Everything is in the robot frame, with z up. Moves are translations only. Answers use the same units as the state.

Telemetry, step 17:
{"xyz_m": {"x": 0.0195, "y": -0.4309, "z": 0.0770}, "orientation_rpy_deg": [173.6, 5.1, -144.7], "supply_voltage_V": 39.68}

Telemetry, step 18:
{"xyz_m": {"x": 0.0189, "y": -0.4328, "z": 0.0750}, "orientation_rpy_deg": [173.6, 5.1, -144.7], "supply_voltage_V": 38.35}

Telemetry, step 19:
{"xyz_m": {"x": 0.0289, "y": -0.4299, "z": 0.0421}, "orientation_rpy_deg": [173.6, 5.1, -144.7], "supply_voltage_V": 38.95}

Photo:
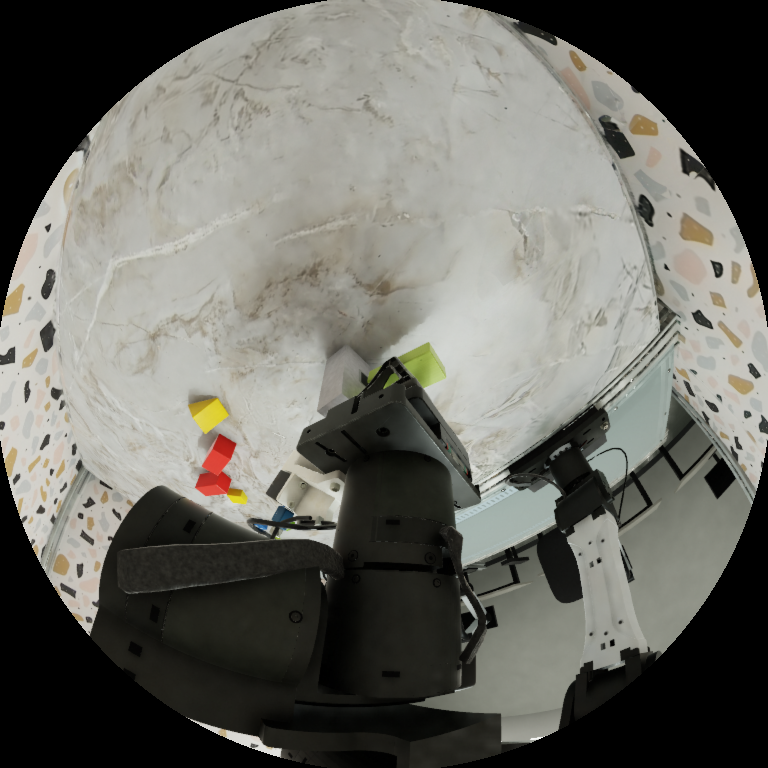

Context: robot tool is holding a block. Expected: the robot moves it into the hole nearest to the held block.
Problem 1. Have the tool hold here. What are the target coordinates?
{"x": 0.0289, "y": -0.4299, "z": 0.0421}
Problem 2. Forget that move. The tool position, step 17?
{"x": 0.0195, "y": -0.4309, "z": 0.0770}
